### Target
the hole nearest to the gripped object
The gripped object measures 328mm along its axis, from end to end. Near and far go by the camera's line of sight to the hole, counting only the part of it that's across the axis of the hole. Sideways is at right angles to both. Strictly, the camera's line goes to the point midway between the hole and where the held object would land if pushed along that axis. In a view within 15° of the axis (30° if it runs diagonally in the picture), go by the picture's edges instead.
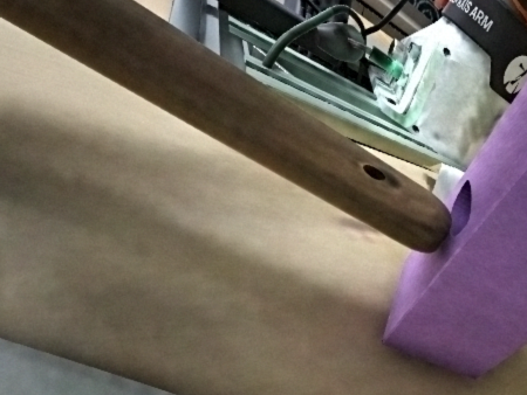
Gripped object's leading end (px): [443, 234]
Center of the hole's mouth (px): [459, 208]
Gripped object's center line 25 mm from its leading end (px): [364, 187]
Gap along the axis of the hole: 0.9 mm
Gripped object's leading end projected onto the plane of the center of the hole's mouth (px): [445, 236]
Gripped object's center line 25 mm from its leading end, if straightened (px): [363, 189]
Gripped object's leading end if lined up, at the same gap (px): [457, 206]
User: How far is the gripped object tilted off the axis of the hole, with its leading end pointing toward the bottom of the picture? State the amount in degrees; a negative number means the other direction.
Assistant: 1
